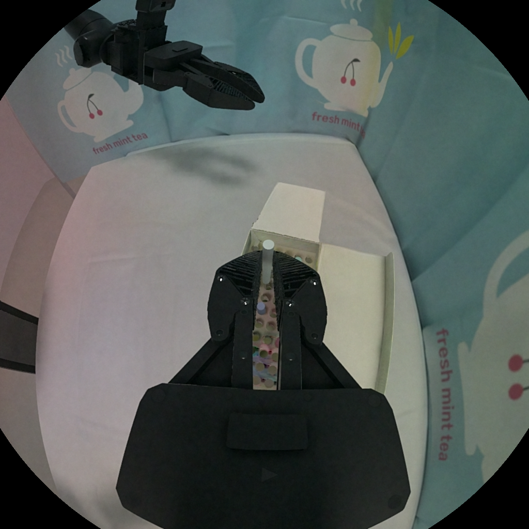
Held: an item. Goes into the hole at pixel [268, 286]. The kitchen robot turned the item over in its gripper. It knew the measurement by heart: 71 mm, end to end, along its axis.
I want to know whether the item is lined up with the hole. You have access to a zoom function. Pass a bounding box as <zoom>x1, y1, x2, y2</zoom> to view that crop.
<zoom>220, 220, 320, 320</zoom>
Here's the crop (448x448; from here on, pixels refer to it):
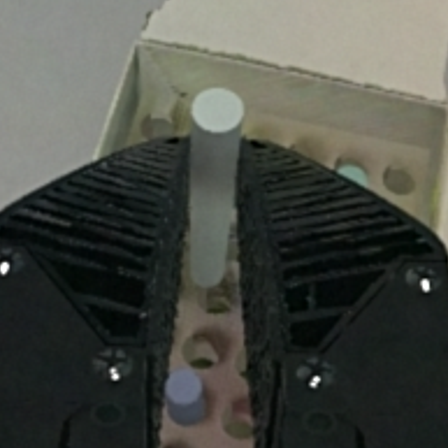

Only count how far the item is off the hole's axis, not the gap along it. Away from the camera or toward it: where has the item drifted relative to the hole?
Away from it

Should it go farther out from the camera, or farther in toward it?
Farther in toward the camera, 4.8 mm.

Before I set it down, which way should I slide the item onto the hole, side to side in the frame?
Right

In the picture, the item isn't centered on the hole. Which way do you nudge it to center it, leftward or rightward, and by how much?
Rightward, 2.0 mm
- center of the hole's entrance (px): [215, 296]
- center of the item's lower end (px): [206, 272]
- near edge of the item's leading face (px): [206, 288]
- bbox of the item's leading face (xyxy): [189, 256, 223, 288]
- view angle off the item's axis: 22°
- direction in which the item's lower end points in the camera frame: [-0.02, 0.45, 0.89]
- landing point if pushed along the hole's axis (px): [206, 277]
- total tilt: 2°
